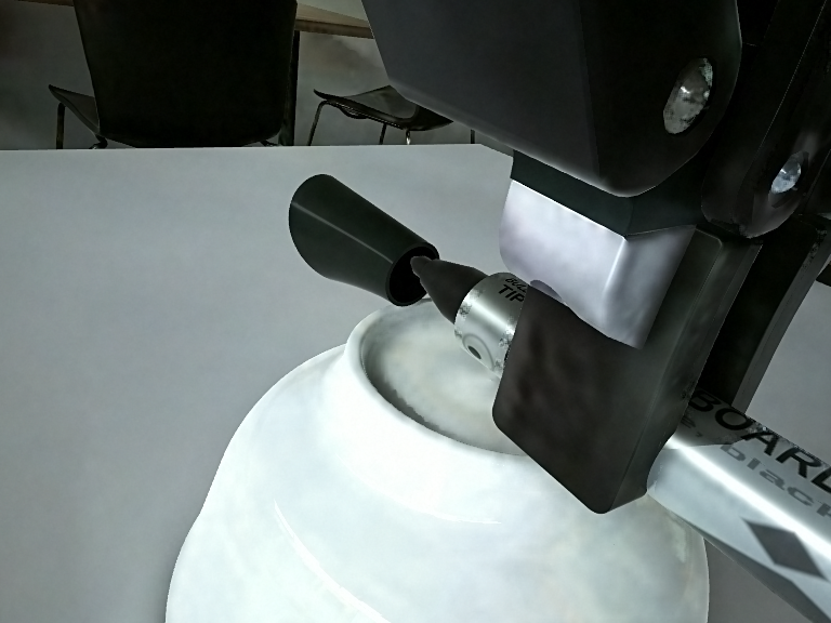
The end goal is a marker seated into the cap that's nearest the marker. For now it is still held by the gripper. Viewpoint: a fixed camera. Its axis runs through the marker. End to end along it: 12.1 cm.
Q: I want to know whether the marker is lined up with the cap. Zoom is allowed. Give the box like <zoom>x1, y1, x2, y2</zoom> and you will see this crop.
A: <zoom>300, 100, 520, 320</zoom>
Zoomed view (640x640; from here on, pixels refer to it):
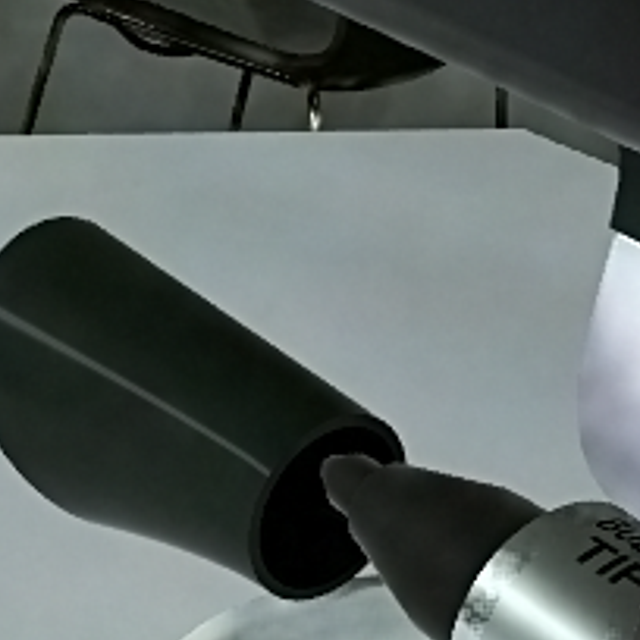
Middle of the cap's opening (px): (329, 509)
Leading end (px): (327, 465)
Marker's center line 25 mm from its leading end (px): (566, 629)
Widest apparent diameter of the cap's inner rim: 179 px
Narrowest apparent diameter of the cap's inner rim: 116 px
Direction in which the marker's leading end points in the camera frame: [-0.56, -0.44, 0.70]
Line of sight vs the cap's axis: 50°
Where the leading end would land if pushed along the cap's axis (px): (264, 424)
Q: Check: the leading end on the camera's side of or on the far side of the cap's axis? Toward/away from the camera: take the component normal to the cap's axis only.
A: Camera's side
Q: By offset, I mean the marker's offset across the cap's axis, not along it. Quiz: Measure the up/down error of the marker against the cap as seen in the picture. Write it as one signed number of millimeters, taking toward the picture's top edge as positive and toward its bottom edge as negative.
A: +3 mm
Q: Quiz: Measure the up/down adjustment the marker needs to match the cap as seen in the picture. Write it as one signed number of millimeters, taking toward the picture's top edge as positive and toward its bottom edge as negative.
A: -3 mm
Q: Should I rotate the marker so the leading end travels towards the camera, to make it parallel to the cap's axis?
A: Yes
